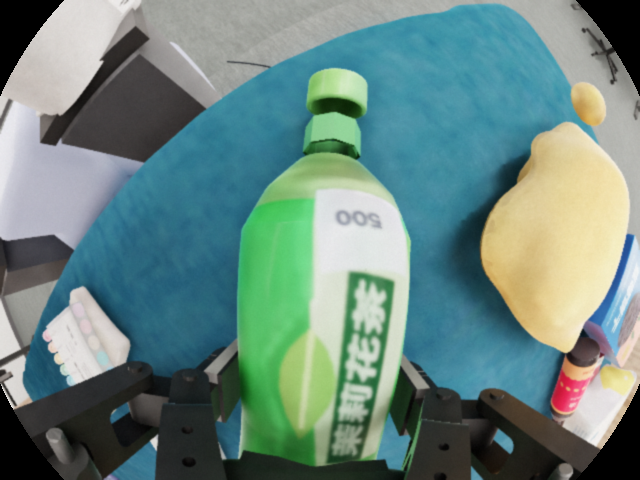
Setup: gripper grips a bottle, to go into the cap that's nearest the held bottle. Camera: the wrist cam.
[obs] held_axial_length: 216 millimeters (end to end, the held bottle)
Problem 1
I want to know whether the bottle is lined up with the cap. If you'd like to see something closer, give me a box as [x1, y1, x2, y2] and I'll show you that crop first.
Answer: [170, 50, 480, 360]
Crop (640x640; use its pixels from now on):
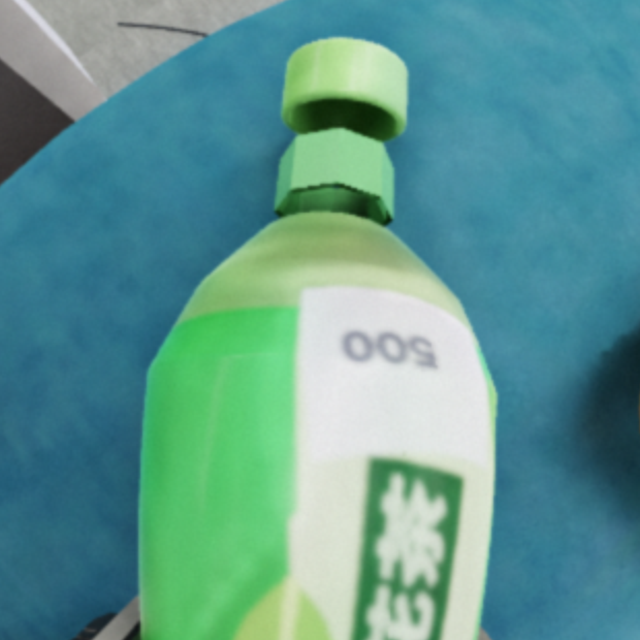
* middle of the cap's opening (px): (343, 123)
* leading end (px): (337, 162)
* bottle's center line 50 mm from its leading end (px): (321, 376)
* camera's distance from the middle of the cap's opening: 12.8 cm
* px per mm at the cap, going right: 4.1
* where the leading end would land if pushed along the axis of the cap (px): (341, 112)

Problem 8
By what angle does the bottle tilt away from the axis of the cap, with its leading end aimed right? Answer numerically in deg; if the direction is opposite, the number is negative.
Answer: -1

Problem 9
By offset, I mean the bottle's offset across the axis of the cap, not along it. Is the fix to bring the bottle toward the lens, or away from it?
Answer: Away from the lens, 5.7 mm.

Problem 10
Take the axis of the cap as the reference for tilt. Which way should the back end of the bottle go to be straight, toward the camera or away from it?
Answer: Away from the camera, by 15°.

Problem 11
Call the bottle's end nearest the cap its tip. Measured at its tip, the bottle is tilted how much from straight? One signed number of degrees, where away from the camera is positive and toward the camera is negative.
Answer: +15°
